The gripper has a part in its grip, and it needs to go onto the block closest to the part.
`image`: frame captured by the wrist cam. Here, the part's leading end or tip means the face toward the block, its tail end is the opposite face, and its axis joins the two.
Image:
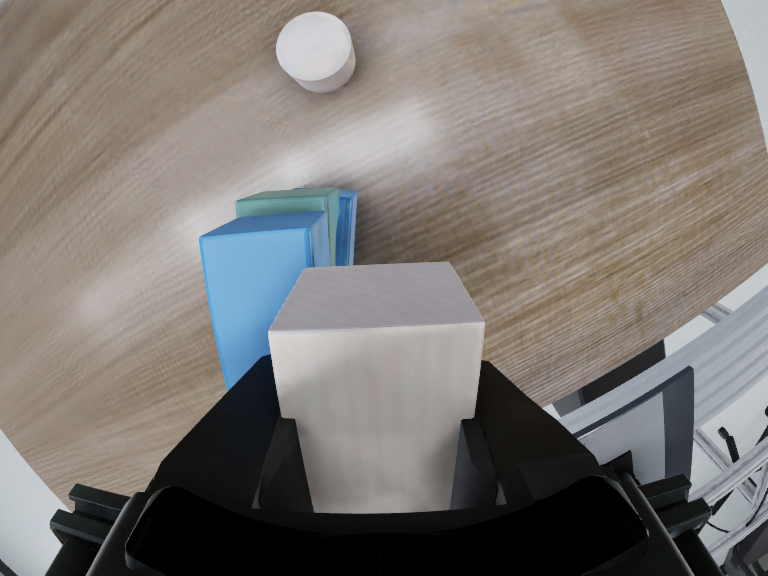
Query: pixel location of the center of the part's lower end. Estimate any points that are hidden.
(379, 389)
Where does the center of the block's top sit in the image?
(266, 348)
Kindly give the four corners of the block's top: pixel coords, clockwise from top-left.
(195, 235), (310, 227), (332, 440), (237, 437)
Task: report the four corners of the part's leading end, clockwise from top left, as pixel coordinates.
(303, 263), (450, 261), (435, 476), (327, 478)
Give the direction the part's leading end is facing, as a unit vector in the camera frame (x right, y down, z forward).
[-0.02, -0.34, 0.94]
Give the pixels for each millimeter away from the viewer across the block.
3.3
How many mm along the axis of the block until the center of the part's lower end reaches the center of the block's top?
13.7 mm
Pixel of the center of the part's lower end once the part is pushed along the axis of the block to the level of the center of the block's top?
(378, 360)
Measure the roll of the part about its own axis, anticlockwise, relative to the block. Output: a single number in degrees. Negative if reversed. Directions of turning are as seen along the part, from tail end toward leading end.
-1
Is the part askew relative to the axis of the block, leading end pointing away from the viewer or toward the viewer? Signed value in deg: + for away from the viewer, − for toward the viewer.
-1
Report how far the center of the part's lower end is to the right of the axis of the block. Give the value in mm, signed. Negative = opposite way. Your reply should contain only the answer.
+29.2
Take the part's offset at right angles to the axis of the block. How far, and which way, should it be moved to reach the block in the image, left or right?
29.2 mm left
